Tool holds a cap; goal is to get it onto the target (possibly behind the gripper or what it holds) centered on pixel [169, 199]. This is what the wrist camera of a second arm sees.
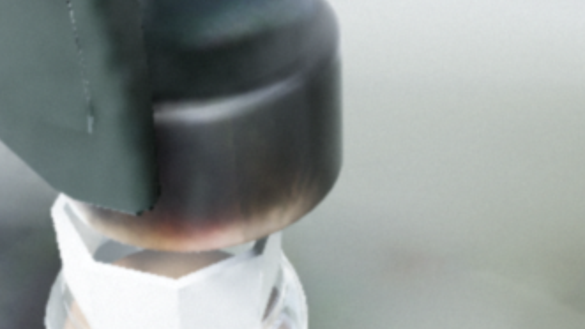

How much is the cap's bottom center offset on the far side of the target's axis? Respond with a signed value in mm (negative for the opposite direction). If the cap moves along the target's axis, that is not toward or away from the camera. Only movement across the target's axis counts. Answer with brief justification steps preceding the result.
Bottom at (201, 161), target at (169, 199)
Gap along the axis ≈ 4.5 mm
Pushed straight on, it lands at (201, 186)
Its miss has a component of 11.2 px away from the camera
Scale that way ≈ 5.15 px/mm
Offset = 11.2 / 5.15 = 2.2 mm
Answer: 2.2
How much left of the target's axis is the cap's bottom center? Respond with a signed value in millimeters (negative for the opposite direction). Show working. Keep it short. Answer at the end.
Bottom at (201, 161), target at (169, 199)
Gap along the axis ≈ 4.5 mm
Pushed straight on, it lands at (201, 186)
Its miss has a component of 32.3 px right
Scale that way ≈ 7.42 px/mm
Offset = 32.3 / 7.42 = 4.4 mm
Answer: -4.4
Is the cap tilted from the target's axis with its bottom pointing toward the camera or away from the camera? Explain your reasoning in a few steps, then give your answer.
Bottom at (201, 161)
10 mm back along its center line: (192, 95)
If it were straight, that would be at (200, 100)
The difference has a component of 6.1 px away from the camera
At about 5.04 px/mm, that's 6.1 / 5.04 = 1.2 mm
Its upper end leans asin(1.2 / 10) = 7° that way, so its bottom points toward the camera
Answer: Toward
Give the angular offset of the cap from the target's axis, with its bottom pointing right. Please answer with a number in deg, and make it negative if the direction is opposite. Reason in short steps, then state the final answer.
Bottom at (201, 161)
10 mm back along its center line: (192, 95)
If it were straight, that would be at (200, 100)
The difference has a component of 7.2 px left
At about 8.12 px/mm, that's 7.2 / 8.12 = 0.9 mm
Its upper end leans asin(0.9 / 10) = 5° that way, so its bottom points right
Answer: 5
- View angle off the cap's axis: 55°
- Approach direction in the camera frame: [0.02, 0.65, 0.76]
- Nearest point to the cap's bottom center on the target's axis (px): (168, 174)
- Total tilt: 9°
